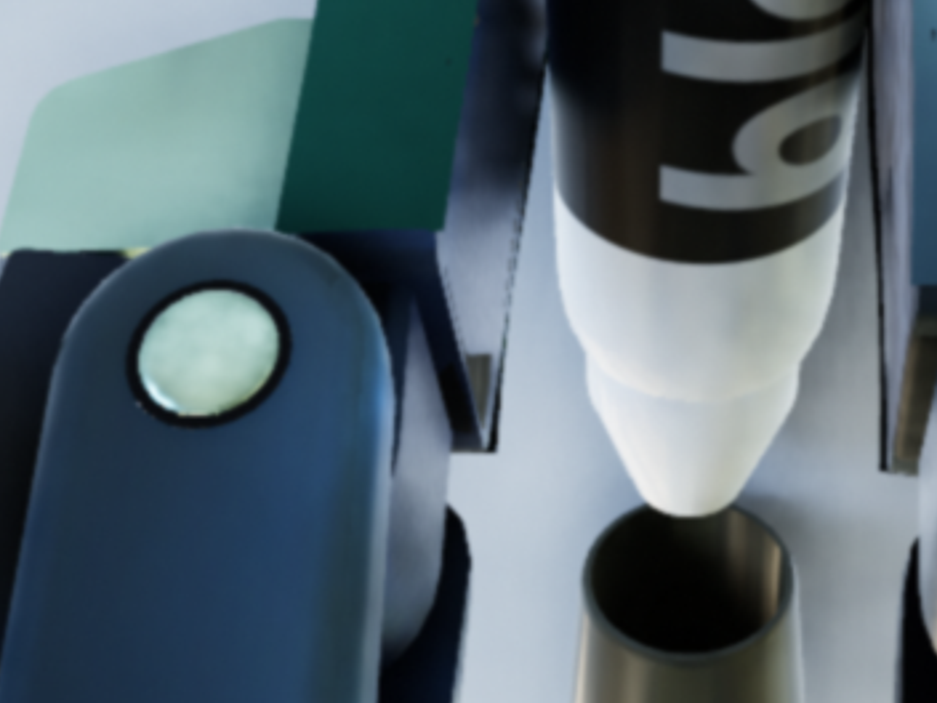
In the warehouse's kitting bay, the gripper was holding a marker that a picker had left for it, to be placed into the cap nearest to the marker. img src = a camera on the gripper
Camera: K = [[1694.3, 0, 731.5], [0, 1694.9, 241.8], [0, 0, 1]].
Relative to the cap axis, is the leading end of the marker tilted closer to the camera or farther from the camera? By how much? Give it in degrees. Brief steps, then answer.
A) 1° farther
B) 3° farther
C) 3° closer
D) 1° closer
If it were straight, the marker would be seen about 44° from end-on
It's seen about 41° from end-on
Its tail end leans 44 - 41 = 3° closer to the camera, so its leading end points farther from the camera
Final answer: B
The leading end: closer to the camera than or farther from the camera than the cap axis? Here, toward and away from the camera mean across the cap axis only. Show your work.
Leading end at (688, 473), cap at (688, 574)
Gap along the axis ≈ 8.5 mm
Pushed straight in, it lands at (688, 551)
Its miss has a component of 22.7 px farther from the camera
Scale that way ≈ 10.26 px/mm
Offset = 22.7 / 10.26 = 2.2 mm
Final answer: Farther
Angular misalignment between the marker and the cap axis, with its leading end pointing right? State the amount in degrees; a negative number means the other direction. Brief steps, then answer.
Leading end at (688, 473)
30 mm back along its center line: (700, 147)
If it were straight, that would be at (693, 132)
The difference has a component of 8.0 px right
At about 16.36 px/mm, that's 8.0 / 16.36 = 0.5 mm
Its tail end leans asin(0.5 / 30) = 1° that way, so its leading end points left
Final answer: -1
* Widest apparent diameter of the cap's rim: 196 px
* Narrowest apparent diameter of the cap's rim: 152 px
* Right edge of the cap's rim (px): (787, 575)
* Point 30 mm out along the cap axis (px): (692, 262)
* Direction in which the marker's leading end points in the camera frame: [-0.04, 0.75, 0.66]
